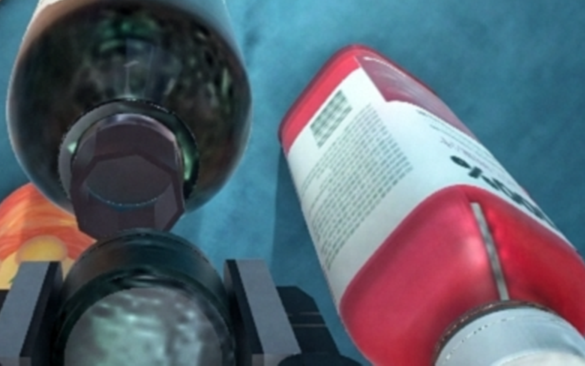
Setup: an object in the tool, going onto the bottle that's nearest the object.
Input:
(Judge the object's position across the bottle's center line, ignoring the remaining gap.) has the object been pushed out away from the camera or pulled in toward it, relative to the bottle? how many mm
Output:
pushed out away from the camera, 4.3 mm
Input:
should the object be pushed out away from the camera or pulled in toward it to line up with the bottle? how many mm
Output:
pulled in toward the camera, 4.3 mm
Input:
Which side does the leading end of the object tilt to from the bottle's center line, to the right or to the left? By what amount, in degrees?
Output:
0°
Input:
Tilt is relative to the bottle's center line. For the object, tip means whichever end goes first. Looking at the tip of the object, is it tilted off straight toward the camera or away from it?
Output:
Away
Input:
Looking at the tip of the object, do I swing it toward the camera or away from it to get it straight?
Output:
Toward
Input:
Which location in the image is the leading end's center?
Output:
x=142, y=308
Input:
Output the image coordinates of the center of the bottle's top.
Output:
x=127, y=201
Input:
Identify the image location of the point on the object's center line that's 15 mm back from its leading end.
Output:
x=143, y=350
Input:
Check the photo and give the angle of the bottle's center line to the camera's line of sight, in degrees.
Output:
27°
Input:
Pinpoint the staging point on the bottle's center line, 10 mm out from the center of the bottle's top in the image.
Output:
x=126, y=225
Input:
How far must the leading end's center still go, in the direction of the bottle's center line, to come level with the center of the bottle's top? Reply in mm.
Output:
31.2 mm
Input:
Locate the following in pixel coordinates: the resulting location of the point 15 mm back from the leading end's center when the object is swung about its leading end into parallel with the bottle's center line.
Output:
x=143, y=364
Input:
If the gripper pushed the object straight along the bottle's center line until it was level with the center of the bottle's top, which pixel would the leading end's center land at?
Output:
x=142, y=219
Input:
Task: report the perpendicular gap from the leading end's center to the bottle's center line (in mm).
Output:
5.3 mm
